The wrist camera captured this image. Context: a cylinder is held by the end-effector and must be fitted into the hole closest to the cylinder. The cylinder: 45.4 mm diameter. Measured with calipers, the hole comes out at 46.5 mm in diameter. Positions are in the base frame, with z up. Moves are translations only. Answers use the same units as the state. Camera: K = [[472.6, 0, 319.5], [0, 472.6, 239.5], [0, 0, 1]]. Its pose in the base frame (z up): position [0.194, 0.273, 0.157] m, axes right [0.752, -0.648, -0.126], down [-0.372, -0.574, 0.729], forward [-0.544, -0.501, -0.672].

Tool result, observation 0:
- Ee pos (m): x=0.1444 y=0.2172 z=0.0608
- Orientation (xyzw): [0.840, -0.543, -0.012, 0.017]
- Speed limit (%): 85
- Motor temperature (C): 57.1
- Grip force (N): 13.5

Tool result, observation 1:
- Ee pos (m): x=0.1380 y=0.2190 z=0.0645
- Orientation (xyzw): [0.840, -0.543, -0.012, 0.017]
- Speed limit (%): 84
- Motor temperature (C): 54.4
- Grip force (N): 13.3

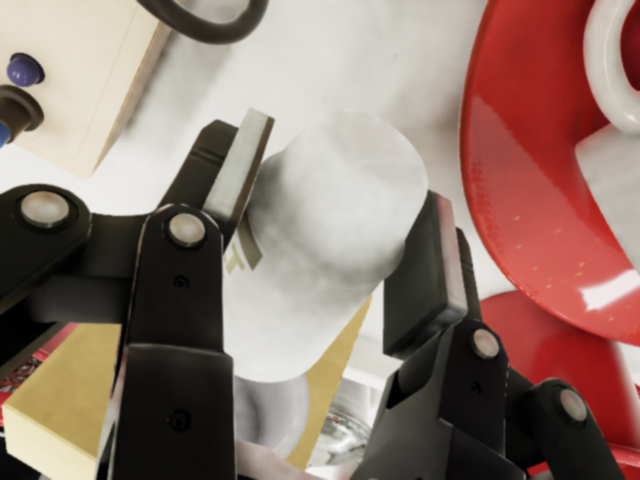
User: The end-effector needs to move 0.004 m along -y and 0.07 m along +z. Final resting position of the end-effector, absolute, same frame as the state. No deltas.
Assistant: x=0.1380 y=0.2150 z=0.1345
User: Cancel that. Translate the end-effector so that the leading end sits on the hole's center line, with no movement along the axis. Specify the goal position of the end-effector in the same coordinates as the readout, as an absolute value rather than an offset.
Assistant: x=0.1401 y=0.2142 z=0.0760
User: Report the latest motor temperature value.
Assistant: 54.4 C
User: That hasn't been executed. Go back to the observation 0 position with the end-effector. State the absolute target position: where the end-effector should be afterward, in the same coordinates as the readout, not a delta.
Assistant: x=0.1444 y=0.2172 z=0.0608
